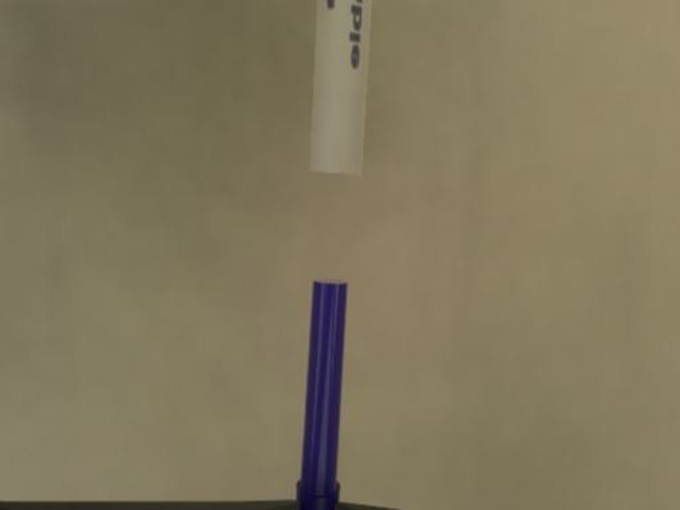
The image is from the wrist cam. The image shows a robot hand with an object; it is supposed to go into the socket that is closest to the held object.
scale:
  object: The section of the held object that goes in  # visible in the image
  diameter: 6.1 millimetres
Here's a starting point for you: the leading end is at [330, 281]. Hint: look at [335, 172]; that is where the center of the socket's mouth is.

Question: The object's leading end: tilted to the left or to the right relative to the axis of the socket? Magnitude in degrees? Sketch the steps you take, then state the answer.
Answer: Leading end at [330, 281]
30 mm back along its center line: [320, 450]
If it were straight, that would be at [321, 442]
The difference has a component of 0.8 px to the left
At about 5.58 px/mm, that's 0.8 / 5.58 = 0.1 mm
Its tail end leans asin(0.1 / 30) = 0° that way
So: 0°
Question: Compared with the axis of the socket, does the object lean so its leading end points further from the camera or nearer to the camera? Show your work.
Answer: Leading end at [330, 281]
30 mm back along its center line: [320, 450]
If it were straight, that would be at [321, 442]
The difference has a component of 8.3 px nearer to the camera
At about 3.01 px/mm, that's 8.3 / 3.01 = 2.8 mm
Its tail end leans asin(2.8 / 30) = 5° that way, so its leading end points further from the camera
So: further
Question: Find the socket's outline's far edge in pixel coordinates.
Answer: [335, 172]
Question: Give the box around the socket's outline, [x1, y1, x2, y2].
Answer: [314, 171, 356, 173]
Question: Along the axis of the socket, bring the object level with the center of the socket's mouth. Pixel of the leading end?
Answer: [336, 172]
